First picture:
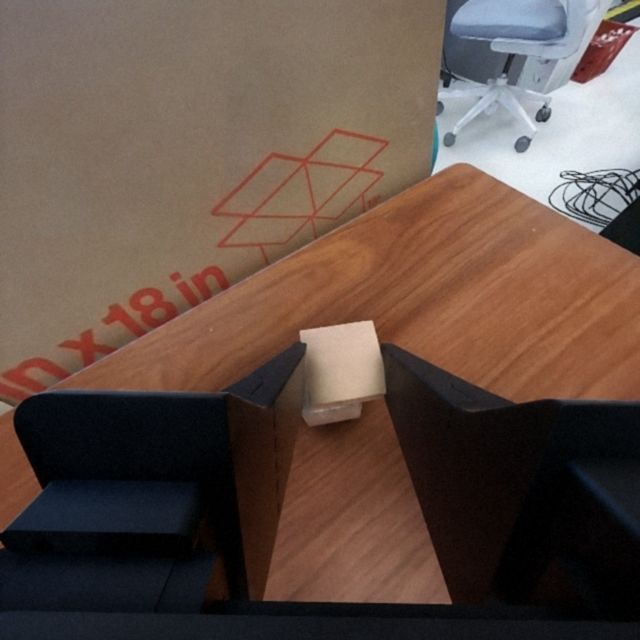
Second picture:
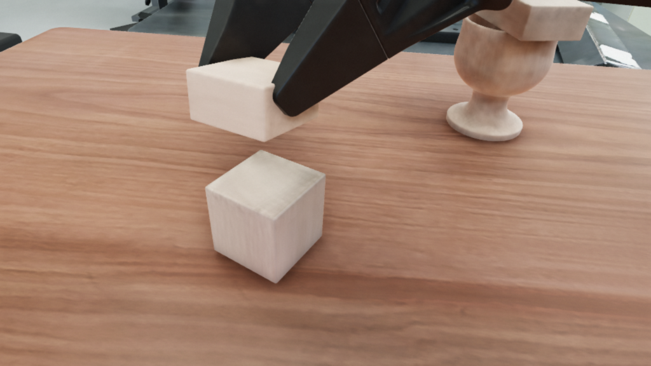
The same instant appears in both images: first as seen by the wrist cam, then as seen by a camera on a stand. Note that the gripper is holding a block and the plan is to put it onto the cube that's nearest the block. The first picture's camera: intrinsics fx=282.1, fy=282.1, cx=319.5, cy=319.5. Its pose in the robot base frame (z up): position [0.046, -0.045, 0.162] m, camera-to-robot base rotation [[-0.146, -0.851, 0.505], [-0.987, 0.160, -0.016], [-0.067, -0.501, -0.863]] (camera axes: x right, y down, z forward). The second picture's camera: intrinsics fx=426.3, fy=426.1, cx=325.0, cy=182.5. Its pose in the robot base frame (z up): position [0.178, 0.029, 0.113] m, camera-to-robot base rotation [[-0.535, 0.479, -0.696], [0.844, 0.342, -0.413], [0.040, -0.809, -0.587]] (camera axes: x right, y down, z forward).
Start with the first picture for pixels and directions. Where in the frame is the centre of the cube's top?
(327, 379)
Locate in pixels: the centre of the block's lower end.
(340, 369)
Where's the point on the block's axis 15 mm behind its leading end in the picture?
(343, 360)
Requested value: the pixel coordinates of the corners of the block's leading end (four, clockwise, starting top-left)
(300, 343), (366, 333), (382, 398), (310, 410)
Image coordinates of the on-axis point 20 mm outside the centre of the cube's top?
(324, 364)
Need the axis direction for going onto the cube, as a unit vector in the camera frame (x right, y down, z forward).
[0.07, 0.50, 0.86]
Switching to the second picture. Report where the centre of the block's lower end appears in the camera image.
(256, 118)
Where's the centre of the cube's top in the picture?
(267, 179)
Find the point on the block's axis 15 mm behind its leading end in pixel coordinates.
(255, 71)
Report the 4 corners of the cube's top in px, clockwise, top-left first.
(203, 185), (261, 147), (327, 173), (274, 219)
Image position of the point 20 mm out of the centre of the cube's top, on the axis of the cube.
(264, 126)
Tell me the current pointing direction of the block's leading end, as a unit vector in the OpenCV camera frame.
[-0.06, 0.88, 0.46]
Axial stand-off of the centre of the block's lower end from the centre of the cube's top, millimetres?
19.3 mm
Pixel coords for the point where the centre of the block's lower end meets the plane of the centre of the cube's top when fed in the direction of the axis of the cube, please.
(259, 169)
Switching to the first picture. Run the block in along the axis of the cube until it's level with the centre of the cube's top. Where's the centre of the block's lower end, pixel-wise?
(340, 384)
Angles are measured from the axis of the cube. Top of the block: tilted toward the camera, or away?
Toward
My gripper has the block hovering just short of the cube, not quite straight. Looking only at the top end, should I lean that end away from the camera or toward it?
Away from the camera.
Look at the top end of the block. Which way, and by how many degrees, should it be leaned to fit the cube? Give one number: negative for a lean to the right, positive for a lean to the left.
+4°
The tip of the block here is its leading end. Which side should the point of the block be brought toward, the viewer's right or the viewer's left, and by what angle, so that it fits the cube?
The viewer's right, 4°
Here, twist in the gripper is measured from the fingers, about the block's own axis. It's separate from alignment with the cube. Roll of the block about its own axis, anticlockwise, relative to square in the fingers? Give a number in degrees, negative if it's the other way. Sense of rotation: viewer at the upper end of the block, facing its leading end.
10
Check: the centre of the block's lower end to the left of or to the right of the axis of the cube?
right
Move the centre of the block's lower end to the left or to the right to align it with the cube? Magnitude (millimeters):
left, 6.1 mm
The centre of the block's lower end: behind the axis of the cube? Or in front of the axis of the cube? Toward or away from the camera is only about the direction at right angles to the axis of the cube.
in front
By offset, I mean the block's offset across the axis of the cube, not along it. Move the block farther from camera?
Yes
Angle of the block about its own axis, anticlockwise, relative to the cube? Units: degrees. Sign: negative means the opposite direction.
1
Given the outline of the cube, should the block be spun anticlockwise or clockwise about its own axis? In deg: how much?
clockwise, 1 degree
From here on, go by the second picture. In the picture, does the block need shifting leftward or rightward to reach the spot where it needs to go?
It needs shifting rightward.
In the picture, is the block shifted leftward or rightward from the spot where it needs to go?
It's shifted leftward.
